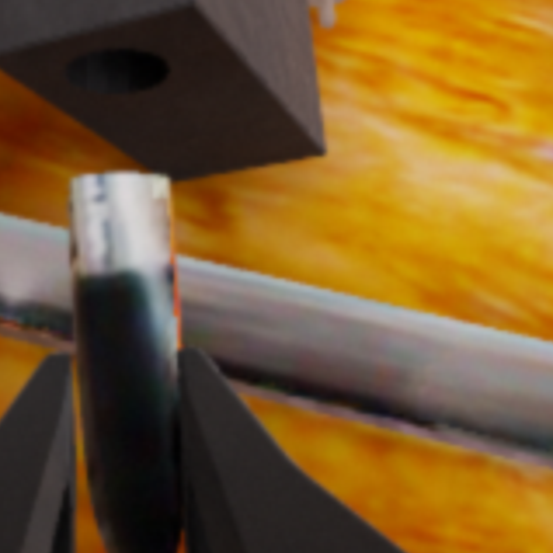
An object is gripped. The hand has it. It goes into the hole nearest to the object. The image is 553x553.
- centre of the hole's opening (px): x=117, y=72
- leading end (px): x=118, y=178
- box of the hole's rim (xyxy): [64, 49, 169, 93]
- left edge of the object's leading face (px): x=67, y=181
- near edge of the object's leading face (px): x=118, y=171
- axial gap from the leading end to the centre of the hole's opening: 14.3 mm
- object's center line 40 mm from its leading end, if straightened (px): x=126, y=514
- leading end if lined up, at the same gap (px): x=119, y=172
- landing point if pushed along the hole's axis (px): x=116, y=80
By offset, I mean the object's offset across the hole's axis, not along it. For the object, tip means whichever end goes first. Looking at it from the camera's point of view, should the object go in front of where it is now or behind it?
front
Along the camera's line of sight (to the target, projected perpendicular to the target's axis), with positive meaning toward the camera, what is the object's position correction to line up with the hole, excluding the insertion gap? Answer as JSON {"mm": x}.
{"mm": 2.5}
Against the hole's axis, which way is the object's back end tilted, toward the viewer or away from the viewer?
away
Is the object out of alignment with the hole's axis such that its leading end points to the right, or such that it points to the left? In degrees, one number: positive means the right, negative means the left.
-1
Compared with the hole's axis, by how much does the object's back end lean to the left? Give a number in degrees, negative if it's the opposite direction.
-1
